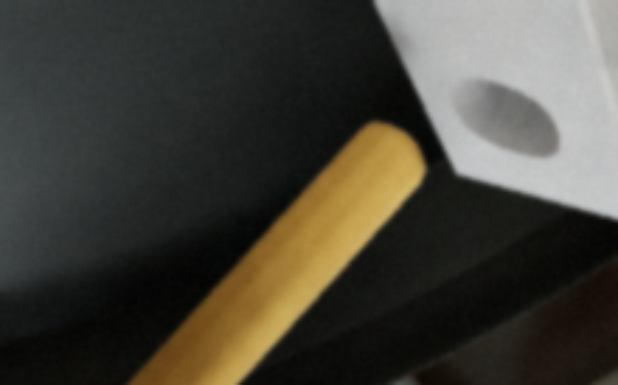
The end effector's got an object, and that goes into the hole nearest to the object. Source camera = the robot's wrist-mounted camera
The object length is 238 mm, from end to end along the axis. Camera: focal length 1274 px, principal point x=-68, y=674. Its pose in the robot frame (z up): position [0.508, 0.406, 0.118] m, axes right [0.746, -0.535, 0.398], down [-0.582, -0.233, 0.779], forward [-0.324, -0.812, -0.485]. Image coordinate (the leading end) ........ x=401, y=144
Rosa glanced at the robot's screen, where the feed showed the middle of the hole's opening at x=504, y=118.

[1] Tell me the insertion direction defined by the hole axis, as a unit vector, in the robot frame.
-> [0.93, 0.00, -0.36]

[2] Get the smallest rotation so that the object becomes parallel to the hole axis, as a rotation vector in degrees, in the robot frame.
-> [2, 7, 5]

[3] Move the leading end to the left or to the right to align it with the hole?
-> right

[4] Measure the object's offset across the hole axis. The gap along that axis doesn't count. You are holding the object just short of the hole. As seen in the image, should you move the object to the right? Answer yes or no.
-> Yes

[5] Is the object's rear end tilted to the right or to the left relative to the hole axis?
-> left

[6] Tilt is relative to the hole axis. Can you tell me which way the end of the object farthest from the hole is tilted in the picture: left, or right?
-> Left
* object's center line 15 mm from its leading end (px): x=284, y=273
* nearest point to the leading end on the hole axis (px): x=462, y=178
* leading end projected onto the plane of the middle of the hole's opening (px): x=441, y=85
